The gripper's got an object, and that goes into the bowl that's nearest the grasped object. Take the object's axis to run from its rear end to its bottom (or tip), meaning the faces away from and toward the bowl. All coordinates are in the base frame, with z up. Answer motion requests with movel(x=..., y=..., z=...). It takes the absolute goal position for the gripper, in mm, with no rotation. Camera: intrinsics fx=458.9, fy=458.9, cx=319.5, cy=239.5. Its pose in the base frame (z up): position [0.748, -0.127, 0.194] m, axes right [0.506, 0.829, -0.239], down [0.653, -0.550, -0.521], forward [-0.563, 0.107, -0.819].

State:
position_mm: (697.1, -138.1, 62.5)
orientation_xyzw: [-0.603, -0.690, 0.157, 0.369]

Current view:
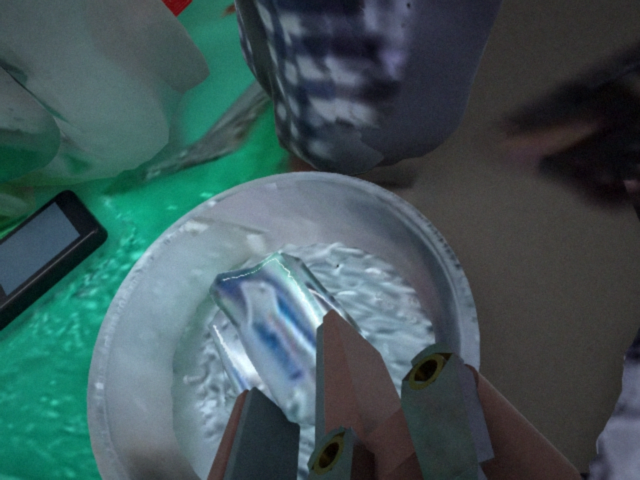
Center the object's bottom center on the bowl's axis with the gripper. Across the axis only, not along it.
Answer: movel(x=681.6, y=-143.3, z=62.5)
